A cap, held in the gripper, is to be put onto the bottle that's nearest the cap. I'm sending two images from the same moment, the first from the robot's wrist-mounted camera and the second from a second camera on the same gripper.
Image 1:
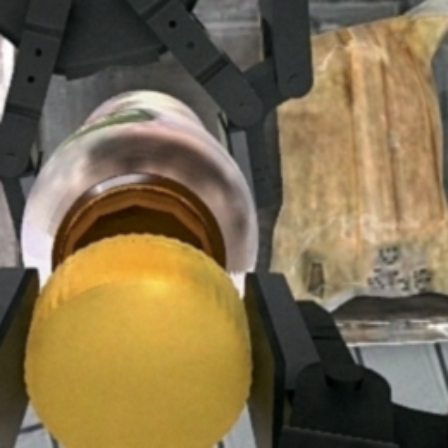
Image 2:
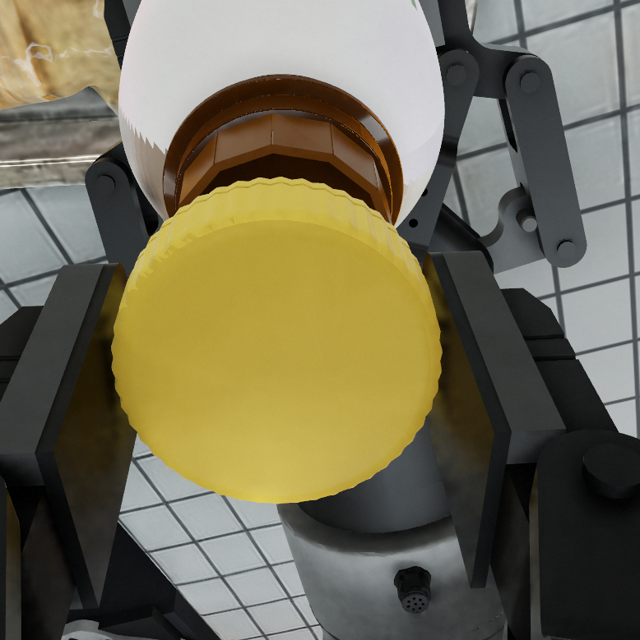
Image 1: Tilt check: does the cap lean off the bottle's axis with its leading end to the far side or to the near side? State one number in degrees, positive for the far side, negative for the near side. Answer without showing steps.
-15.7

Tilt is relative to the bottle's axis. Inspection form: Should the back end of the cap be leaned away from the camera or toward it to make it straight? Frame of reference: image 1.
The back end should be leaned 15.7° toward the camera.

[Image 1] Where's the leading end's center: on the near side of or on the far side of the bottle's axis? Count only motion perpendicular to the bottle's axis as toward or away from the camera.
Far side

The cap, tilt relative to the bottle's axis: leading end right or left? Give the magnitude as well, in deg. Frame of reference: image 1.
Right, 0.4°
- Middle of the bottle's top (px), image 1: (138, 278)
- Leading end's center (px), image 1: (139, 331)
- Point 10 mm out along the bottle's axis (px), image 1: (137, 292)
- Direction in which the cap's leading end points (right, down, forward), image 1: [0.00, -0.24, 0.97]
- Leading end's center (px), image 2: (279, 326)
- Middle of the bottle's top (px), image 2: (284, 245)
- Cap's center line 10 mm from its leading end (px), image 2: (278, 361)
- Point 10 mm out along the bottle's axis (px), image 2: (284, 284)
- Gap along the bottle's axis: 23.4 mm
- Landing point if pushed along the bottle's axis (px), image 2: (279, 227)
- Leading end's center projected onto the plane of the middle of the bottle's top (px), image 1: (140, 294)

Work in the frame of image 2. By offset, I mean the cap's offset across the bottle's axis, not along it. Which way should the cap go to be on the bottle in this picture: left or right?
right
